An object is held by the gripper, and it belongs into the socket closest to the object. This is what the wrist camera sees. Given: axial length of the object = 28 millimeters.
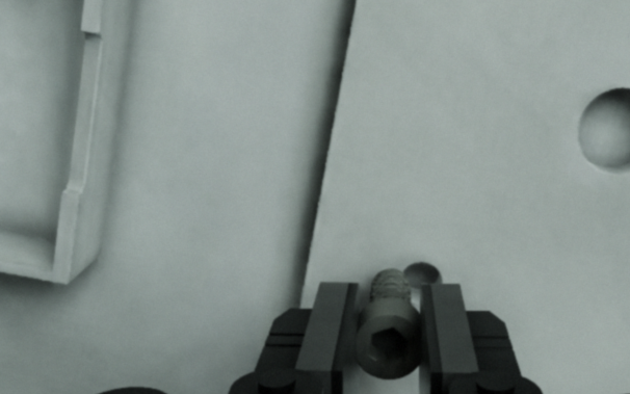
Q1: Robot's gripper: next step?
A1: Tilt the object's back end 3° towards the camera, pivoting on its leading end. Move the object 6.0 mm right and 0.6 mm away from the camera. Then guide it straight in.
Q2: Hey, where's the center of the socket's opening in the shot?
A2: [420, 283]
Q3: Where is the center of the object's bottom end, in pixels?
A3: [391, 287]
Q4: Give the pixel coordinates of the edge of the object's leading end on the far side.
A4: [392, 305]
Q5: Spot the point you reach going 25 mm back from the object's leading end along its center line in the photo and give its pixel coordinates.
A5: [389, 340]
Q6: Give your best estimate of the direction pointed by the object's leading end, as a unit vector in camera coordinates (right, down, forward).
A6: [0.02, -0.28, 0.96]
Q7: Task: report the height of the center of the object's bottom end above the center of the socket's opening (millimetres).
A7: 3.2 mm
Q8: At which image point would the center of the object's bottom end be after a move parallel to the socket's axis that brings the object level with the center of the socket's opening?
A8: [391, 282]
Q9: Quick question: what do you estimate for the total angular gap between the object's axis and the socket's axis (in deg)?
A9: 3°
